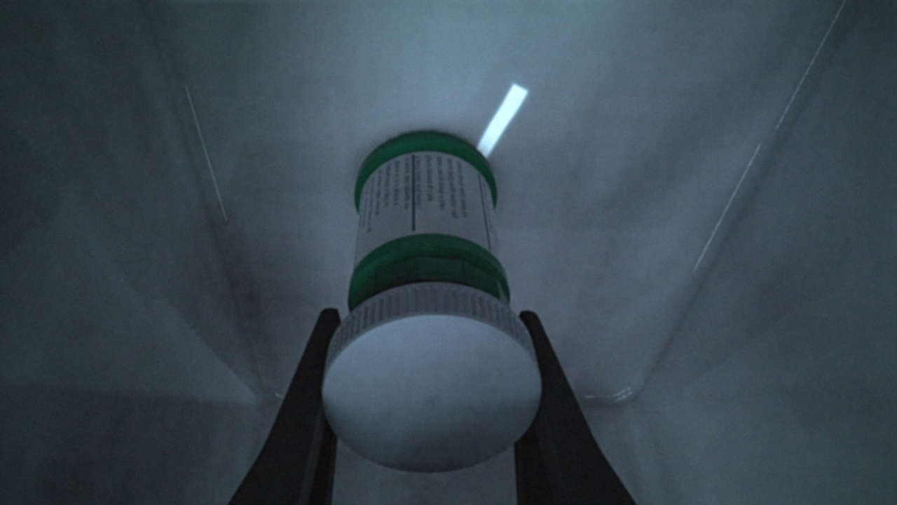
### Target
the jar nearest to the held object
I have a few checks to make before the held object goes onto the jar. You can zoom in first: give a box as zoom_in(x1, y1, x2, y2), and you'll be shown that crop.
zoom_in(280, 130, 590, 440)
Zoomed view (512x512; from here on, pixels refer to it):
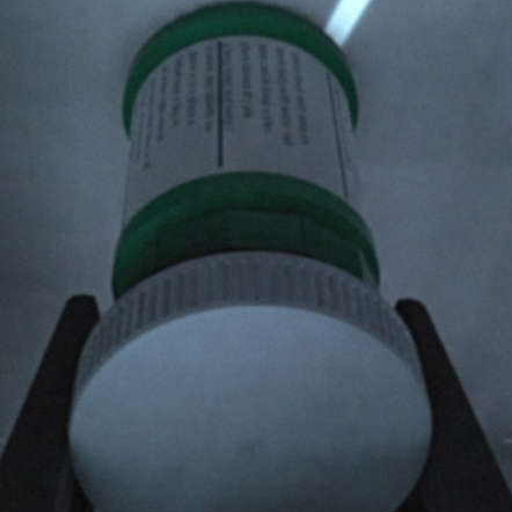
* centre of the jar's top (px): (248, 340)
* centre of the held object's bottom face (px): (250, 393)
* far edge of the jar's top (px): (250, 416)
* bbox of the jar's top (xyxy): [112, 248, 383, 415]
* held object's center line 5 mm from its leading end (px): (251, 423)
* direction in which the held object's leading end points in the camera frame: [-0.05, -0.51, 0.86]
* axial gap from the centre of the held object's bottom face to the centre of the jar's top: 9.3 mm
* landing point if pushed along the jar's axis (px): (248, 332)
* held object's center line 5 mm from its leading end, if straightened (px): (251, 430)
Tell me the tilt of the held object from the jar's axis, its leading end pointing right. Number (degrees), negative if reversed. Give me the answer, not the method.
0
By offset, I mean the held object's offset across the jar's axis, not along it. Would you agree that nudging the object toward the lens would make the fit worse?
Yes
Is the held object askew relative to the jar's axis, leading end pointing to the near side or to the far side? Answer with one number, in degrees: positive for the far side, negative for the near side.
13
